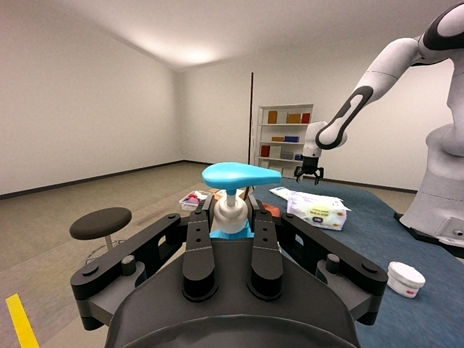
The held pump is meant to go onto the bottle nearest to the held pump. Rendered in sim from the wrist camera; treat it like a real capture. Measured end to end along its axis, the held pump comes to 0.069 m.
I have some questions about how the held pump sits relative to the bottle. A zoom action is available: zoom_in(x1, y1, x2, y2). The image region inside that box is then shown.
zoom_in(150, 150, 310, 310)
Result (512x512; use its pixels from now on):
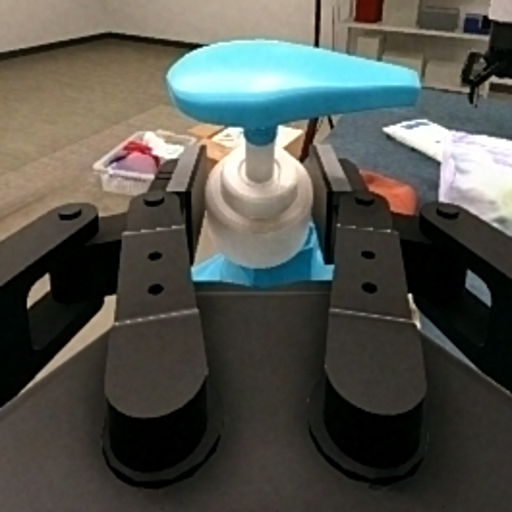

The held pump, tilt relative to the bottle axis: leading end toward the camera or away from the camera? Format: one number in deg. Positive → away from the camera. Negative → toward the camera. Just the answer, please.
24

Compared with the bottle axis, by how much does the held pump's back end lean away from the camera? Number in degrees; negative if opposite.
-24

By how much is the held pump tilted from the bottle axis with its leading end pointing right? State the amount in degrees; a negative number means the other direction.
0

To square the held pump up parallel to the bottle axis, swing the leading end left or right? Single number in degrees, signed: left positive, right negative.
0

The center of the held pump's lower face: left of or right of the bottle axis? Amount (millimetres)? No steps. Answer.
left, 8 mm

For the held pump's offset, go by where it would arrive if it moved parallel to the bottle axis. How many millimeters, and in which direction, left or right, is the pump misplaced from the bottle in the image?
8 mm, left

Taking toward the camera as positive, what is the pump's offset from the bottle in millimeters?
14 mm

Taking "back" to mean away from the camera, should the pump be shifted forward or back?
back
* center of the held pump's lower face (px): (258,219)
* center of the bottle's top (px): (279,230)
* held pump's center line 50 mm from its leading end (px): (260,116)
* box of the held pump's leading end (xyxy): [207, 178, 309, 268]
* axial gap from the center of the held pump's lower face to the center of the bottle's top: 13 mm
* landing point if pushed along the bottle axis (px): (257,252)
